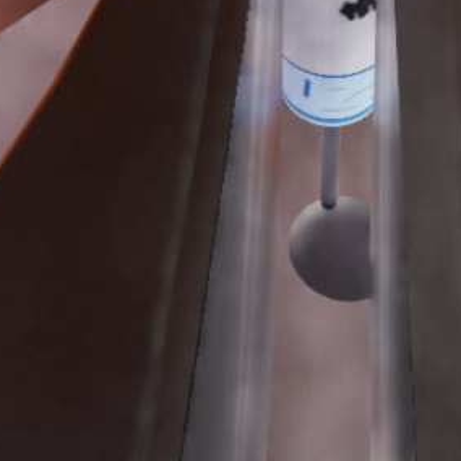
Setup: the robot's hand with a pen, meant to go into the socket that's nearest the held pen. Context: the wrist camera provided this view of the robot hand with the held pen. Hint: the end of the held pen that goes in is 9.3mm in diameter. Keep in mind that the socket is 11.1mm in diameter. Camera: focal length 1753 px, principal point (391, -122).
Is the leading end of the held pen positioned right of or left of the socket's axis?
left
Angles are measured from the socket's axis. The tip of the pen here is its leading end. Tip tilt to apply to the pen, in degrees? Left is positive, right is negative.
+9°
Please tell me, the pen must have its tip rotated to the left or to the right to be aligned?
To the left.
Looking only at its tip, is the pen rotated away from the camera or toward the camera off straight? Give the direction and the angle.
Away from the camera, 4°
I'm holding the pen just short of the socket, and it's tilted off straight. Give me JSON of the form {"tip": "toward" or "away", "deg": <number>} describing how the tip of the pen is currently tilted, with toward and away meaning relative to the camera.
{"tip": "away", "deg": 4}
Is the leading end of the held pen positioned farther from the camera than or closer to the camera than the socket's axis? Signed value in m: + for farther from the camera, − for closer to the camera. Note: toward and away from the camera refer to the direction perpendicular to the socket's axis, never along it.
+0.0020
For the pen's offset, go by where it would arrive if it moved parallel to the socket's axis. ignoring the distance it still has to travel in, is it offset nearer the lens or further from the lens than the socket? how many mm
further from the lens, 2.0 mm
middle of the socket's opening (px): (345, 247)
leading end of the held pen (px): (328, 206)
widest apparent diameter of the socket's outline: 115 px
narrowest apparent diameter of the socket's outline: 103 px
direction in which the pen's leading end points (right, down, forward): [-0.04, 0.61, 0.79]
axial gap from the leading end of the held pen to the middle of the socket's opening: 0.0027 m
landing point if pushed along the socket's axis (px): (323, 218)
